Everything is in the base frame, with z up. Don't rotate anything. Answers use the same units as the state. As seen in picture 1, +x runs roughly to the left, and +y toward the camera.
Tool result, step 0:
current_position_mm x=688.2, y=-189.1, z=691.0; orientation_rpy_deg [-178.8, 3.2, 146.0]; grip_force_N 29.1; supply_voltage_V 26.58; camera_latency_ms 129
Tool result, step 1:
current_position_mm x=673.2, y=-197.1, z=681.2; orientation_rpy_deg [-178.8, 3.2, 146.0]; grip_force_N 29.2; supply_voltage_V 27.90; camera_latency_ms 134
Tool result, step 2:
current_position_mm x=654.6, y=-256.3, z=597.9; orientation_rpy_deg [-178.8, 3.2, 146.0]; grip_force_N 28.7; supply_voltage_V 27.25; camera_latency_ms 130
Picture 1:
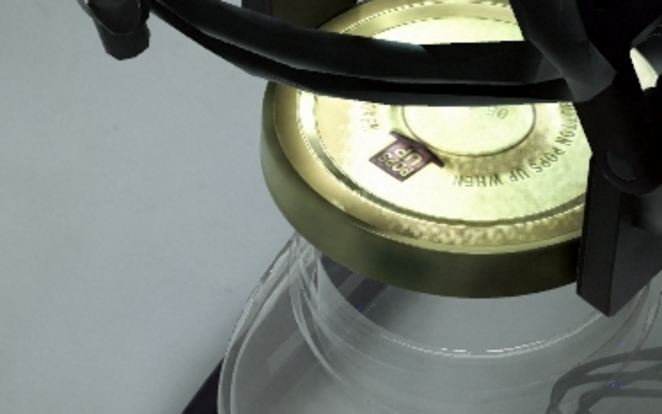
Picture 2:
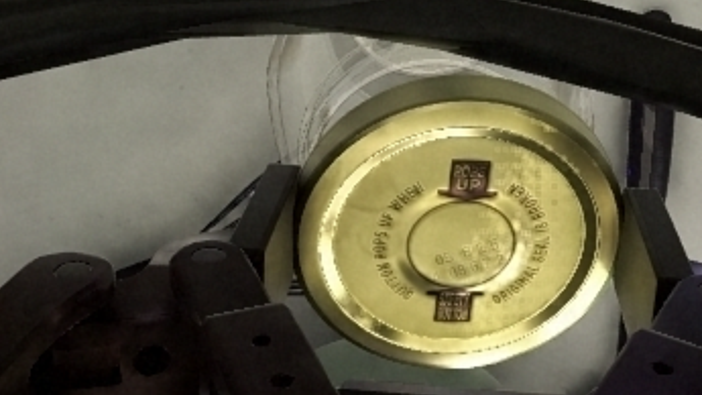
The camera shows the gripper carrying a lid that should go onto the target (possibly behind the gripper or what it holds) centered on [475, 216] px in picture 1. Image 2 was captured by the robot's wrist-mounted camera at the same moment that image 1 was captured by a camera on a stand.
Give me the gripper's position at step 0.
x=688.2, y=-189.1, z=691.0

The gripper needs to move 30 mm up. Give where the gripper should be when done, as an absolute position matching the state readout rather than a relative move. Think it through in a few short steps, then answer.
Now at x=654.6, y=-256.3, z=597.9
Move by x=0.0, y=0.0, z=30.0
x: 654.6 + 0.0 = 654.6
y: -256.3 + 0.0 = -256.3
z: 597.9 + 30.0 = 627.9
=> x=654.6, y=-256.3, z=627.9

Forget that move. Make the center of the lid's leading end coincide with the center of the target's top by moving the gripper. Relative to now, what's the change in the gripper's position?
x=-2.2, y=4.3, z=-10.0
